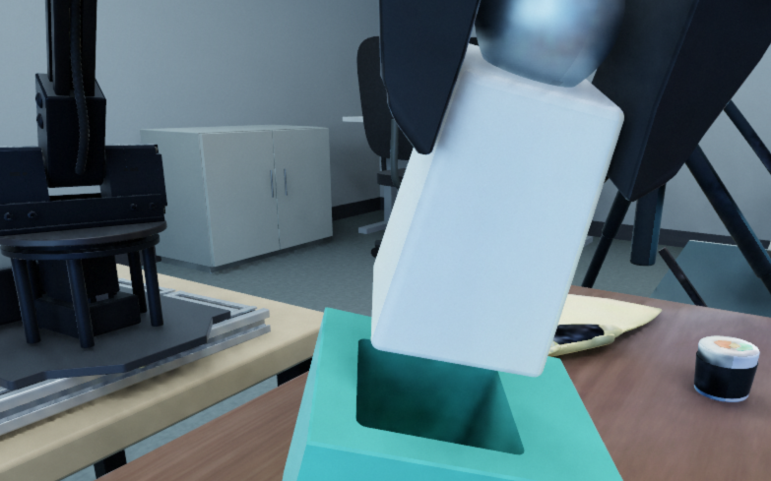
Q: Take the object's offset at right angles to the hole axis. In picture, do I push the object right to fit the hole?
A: Yes

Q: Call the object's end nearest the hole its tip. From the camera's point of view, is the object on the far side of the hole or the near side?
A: The far side

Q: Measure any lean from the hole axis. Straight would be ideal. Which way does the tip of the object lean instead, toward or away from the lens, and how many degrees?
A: Away from the lens, 6°

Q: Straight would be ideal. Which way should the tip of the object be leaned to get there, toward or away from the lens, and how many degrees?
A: Toward the lens, 6°

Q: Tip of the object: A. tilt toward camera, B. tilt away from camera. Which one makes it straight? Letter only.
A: A
